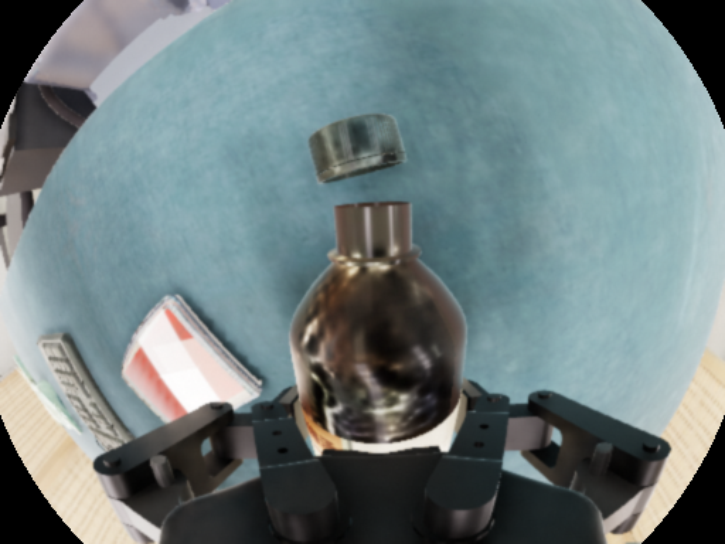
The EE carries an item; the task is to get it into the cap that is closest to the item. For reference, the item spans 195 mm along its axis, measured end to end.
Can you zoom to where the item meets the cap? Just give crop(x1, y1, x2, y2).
crop(230, 90, 580, 440)
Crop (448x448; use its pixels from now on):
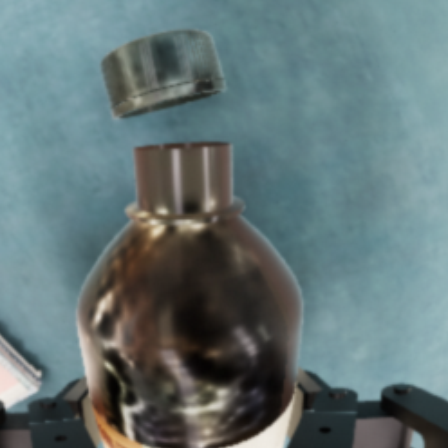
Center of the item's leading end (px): (182, 145)
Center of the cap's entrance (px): (170, 104)
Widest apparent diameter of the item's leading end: 99 px
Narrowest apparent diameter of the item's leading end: 6 px
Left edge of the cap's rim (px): (118, 118)
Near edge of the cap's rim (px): (168, 100)
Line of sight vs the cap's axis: 86 deg
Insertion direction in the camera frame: [-0.25, -0.92, -0.29]
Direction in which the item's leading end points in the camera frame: [-0.06, -0.95, -0.30]
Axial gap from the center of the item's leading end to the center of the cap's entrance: 11 mm
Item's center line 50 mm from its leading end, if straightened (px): (223, 314)
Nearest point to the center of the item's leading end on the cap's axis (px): (180, 144)
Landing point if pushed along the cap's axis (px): (170, 103)
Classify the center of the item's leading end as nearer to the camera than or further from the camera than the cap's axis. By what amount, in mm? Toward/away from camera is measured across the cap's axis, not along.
Unclear from this view: somewhere between 19 mm nearer and 10 mm further. A closer look or another angle would help.
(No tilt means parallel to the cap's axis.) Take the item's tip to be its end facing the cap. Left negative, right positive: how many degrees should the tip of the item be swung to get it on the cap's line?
-11°
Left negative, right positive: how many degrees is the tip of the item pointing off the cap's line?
11°
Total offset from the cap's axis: 2 mm
